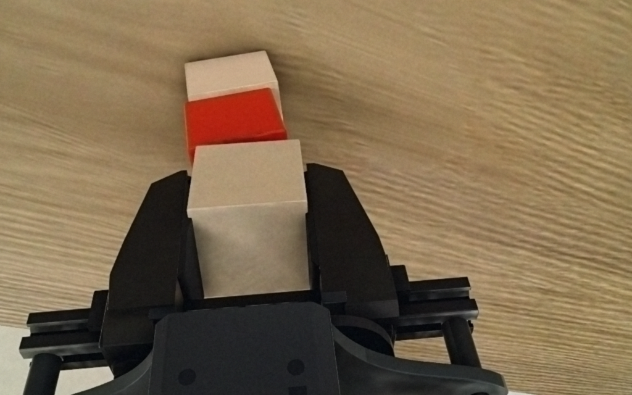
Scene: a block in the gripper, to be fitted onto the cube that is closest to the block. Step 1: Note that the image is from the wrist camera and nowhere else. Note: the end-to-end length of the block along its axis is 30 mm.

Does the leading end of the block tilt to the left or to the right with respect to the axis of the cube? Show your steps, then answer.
Leading end at (252, 185)
30 mm back along its center line: (252, 251)
If it were straight, that would be at (266, 250)
The difference has a component of 14.0 px to the left
At about 3.95 px/mm, that's 14.0 / 3.95 = 3.5 mm
Its rear end leans asin(3.5 / 30) = 7° that way, so its leading end points to the right
=> right

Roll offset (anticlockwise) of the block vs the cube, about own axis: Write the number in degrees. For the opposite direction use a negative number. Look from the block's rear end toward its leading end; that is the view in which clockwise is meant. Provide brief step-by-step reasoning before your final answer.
Across its leading end, its midline runs from (202, 188) to (301, 181)
Matched to the cube, that would run from (203, 191) to (301, 178)
So it's rolled about 4° clockwise
=> -4

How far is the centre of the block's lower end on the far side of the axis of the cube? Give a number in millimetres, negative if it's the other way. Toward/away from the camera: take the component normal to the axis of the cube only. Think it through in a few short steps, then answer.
Leading end at (252, 185), cube at (244, 178)
Gap along the axis ≈ 6.2 mm
Pushed straight on, it lands at (249, 173)
Its miss has a component of 4.1 px nearer to the camera
Scale that way ≈ 2.74 px/mm
Offset = 4.1 / 2.74 = 1.5 mm
=> -1.5
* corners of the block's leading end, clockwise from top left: (195, 144), (299, 137), (303, 220), (209, 227)
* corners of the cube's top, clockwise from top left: (185, 148), (287, 129), (297, 206), (205, 225)
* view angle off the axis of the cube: 34°
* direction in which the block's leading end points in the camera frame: [-0.09, -0.58, 0.81]
